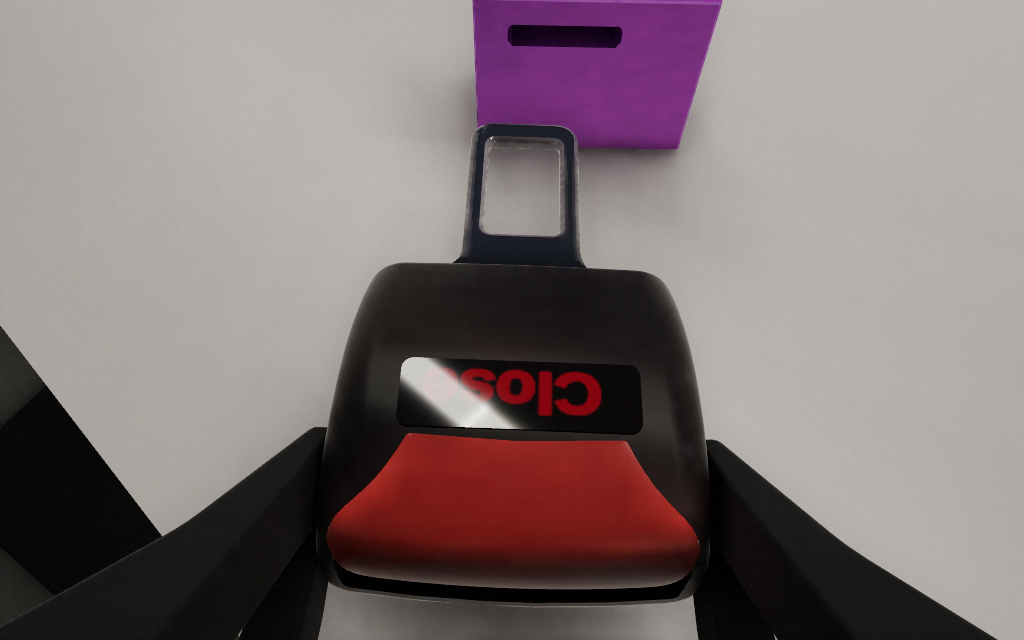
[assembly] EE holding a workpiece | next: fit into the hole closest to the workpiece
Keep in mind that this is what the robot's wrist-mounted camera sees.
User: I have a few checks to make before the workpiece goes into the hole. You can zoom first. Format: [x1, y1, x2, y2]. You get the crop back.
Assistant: [220, 0, 850, 630]
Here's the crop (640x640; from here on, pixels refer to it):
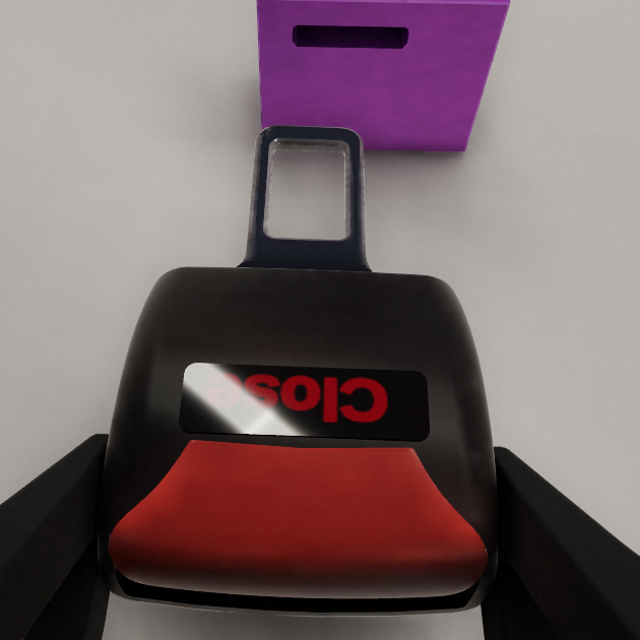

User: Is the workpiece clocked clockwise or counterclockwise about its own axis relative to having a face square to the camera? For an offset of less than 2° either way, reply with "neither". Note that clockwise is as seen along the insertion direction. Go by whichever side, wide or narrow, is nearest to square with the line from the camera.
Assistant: neither

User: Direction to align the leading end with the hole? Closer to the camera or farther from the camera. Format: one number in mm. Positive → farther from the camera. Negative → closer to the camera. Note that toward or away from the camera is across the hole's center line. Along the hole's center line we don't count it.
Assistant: -4

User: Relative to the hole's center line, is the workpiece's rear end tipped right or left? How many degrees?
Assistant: 1° left

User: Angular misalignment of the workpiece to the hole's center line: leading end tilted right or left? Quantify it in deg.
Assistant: 1° right

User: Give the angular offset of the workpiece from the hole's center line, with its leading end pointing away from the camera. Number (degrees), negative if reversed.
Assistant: 9

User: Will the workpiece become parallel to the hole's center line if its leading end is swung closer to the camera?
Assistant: yes

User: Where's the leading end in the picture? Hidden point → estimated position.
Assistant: (309, 130)

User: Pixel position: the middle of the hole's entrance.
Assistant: (350, 37)

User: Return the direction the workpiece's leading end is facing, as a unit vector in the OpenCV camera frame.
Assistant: [0.03, -0.81, 0.58]

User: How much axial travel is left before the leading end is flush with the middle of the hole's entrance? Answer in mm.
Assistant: 19 mm

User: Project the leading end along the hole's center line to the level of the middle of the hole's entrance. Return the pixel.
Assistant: (310, 53)

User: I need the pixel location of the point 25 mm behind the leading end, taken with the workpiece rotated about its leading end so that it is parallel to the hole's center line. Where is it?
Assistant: (308, 243)

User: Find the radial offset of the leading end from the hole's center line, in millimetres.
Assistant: 9
